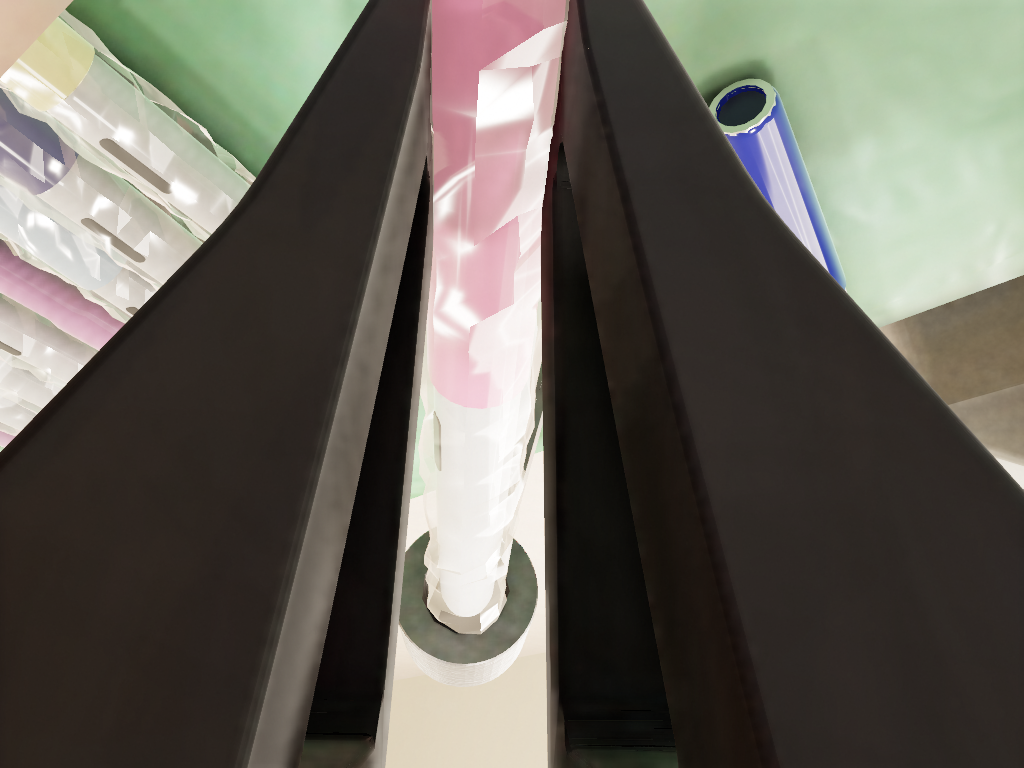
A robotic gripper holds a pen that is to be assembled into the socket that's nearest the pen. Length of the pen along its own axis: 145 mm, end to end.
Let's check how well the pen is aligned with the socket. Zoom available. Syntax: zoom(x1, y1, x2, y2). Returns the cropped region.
zoom(310, 430, 580, 700)
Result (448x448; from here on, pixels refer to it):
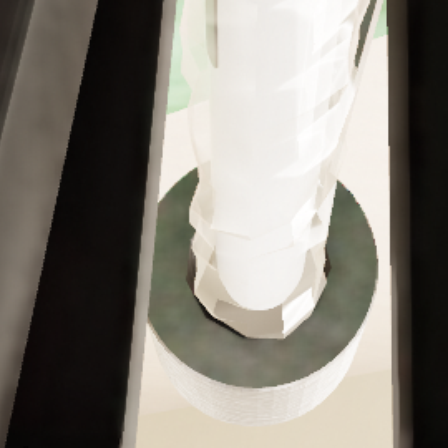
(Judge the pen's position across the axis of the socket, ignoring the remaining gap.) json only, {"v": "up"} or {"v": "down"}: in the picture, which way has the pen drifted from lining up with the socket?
{"v": "down"}
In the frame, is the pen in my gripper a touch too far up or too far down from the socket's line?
down
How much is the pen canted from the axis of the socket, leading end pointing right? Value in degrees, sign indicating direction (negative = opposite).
0
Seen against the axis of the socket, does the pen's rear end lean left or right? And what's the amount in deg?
0 deg
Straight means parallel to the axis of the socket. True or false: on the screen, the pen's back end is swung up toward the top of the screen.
True
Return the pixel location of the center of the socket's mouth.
(258, 263)
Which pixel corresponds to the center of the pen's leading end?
(260, 278)
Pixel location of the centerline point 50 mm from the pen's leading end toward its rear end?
(270, 85)
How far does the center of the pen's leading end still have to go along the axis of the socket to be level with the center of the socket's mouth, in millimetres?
Unclear when looking along the axis: about 0 to 19 mm. A side view would help.
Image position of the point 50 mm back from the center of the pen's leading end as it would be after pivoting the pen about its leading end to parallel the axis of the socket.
(264, 150)
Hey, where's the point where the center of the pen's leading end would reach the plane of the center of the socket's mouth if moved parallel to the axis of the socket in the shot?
(260, 285)
